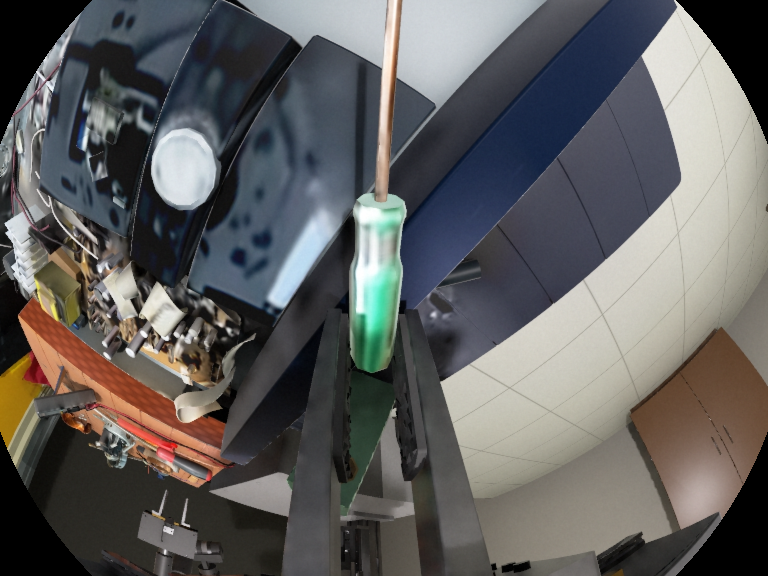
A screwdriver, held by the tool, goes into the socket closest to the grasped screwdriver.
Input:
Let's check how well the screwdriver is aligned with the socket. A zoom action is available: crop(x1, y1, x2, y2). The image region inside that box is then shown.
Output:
crop(120, 160, 490, 530)
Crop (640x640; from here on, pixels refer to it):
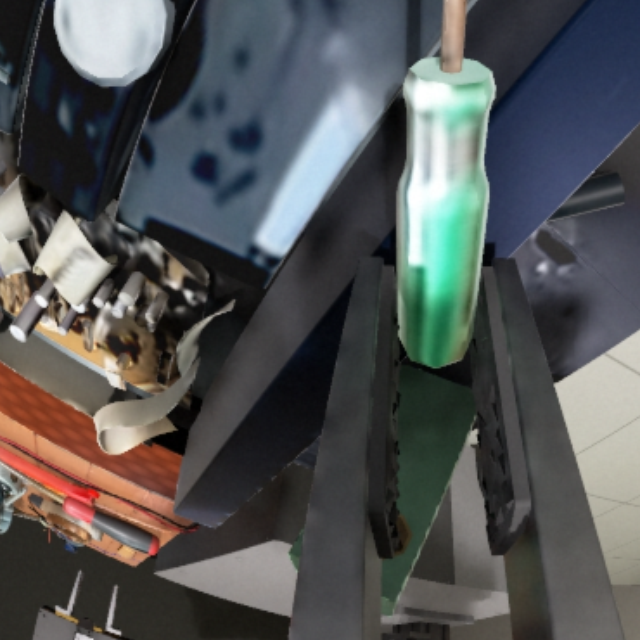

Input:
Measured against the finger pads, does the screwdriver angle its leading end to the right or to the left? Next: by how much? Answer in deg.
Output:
0°

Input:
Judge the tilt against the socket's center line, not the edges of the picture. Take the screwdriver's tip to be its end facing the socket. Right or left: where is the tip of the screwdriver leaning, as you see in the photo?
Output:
right

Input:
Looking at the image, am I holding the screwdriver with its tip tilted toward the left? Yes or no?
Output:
No

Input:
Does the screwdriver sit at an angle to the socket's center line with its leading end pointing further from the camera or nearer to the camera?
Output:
further

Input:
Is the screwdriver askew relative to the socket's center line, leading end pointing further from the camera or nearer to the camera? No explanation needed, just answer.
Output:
further

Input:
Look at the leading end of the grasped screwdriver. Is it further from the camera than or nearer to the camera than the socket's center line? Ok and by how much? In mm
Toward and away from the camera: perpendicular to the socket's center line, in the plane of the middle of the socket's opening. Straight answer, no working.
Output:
0 mm

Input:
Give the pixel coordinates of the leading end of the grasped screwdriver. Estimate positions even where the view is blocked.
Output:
(435, 343)

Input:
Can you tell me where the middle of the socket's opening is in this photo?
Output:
(383, 533)

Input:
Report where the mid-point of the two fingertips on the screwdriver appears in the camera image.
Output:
(435, 310)

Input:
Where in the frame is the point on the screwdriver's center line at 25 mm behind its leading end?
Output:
(440, 247)

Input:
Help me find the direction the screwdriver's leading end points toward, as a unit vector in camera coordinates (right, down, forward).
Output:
[-0.06, 0.78, 0.63]

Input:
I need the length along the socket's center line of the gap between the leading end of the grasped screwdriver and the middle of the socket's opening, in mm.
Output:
113

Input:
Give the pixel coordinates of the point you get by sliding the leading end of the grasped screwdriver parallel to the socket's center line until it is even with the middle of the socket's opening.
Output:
(399, 534)

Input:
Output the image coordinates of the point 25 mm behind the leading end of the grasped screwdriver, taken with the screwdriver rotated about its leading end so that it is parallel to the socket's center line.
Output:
(454, 240)
